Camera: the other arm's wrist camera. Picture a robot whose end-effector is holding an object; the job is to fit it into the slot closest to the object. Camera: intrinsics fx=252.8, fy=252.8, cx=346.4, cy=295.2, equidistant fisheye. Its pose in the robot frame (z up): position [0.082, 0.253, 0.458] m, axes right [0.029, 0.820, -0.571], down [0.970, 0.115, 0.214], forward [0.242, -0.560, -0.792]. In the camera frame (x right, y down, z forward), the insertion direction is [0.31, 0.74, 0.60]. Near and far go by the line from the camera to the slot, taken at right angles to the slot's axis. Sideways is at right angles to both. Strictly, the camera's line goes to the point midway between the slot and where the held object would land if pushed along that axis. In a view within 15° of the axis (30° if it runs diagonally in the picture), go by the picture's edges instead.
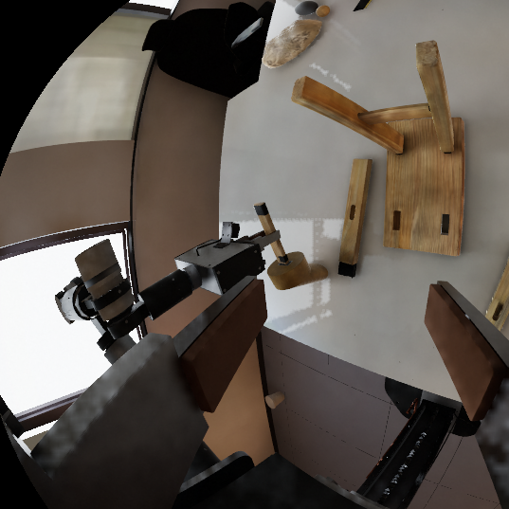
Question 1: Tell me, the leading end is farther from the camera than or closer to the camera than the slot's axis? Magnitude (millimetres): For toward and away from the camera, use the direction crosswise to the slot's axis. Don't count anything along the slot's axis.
Hard to tell from this view: probably between 12 mm closer and 10 mm farther. I'd look again from closer, or from another side.
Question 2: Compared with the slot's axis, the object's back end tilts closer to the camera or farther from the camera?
Closer
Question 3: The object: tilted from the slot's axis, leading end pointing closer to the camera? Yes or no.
No
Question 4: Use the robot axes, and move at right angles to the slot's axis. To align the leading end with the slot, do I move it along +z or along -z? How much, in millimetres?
Unclear from this view: probably between 10 mm -z and 2 mm +z. I'd look again from closer, or from another side.
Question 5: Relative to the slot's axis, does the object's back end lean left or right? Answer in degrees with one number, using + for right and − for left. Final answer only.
+3.3
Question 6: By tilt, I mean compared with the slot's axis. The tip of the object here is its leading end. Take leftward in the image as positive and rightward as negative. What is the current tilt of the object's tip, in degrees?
3.3°
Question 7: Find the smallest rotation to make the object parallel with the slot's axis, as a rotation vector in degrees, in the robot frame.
[4, -2, 7]
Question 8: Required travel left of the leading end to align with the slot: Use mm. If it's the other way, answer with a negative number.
-1
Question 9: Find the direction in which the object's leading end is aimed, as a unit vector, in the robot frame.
[0.85, -0.14, -0.51]
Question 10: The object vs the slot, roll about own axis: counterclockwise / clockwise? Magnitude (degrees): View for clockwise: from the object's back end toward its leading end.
Unclear from this view: somewhere between 18.0° clockwise and 19.0° counterclockwise. I'd look again from closer, or from another side.
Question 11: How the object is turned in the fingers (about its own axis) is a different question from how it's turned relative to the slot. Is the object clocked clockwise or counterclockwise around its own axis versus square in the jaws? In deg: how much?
Hard to tell from this view: somewhere between 30.0° clockwise and 7.0° counterclockwise. I'd look again from closer, or from another side.
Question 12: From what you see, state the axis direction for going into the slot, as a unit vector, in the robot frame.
[0.87, 0.00, -0.49]
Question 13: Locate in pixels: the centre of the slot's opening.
[285, 263]
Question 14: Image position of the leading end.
[283, 262]
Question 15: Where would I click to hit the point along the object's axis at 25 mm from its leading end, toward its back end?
[279, 252]
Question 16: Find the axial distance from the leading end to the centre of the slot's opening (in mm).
3
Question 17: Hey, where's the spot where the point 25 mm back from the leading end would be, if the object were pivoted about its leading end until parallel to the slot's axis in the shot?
[278, 252]
